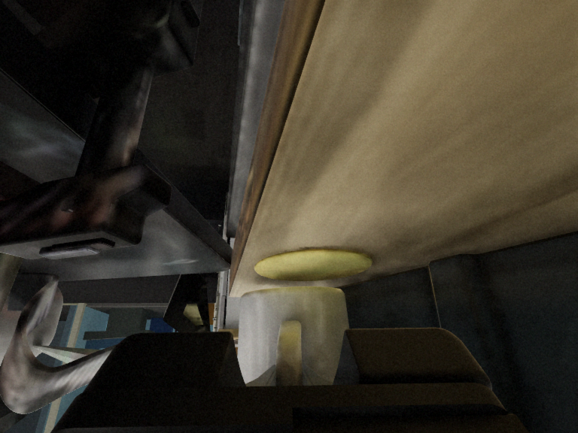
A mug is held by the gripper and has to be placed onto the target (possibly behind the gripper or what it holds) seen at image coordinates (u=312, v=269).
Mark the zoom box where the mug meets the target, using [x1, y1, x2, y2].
[180, 150, 450, 420]
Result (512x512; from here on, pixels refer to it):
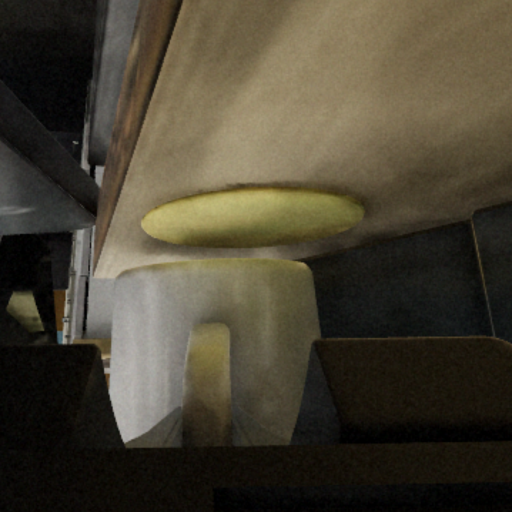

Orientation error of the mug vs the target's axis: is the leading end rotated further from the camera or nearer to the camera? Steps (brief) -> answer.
If it were straight, the mug would be seen about 80° from end-on
It's seen about 84° from end-on
Its rear end leans 84 - 80 = 4° further from the camera, so its leading end points nearer to the camera
So: Nearer

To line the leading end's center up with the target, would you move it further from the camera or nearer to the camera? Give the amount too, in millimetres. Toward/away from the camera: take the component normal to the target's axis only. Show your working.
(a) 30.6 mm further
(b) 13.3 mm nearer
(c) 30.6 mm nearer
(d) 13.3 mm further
Leading end at [213, 269], target at [251, 225]
Gap along the axis ≈ 8.3 mm
Pushed straight on, it lands at [212, 247]
Its miss has a component of 19.6 px further from the camera
Scale that way ≈ 0.64 px/mm
Offset = 19.6 / 0.64 = 30.6 mm
So: c
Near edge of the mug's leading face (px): [208, 258]
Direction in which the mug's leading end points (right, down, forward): [-0.04, -0.93, 0.36]
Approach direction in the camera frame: [-0.04, -0.91, 0.42]
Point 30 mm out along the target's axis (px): [258, 321]
